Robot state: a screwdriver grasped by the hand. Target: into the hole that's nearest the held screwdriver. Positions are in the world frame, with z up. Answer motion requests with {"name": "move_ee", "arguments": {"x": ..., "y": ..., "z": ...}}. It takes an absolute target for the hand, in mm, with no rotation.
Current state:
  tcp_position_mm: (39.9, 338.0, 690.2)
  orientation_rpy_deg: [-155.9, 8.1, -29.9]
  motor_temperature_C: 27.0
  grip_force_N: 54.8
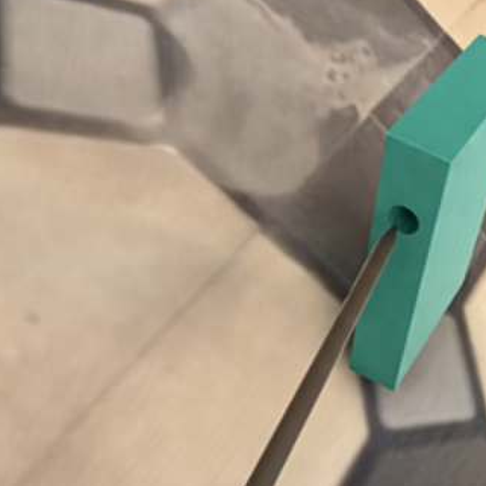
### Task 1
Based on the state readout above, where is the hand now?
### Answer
(39.9, 338.0, 690.2)
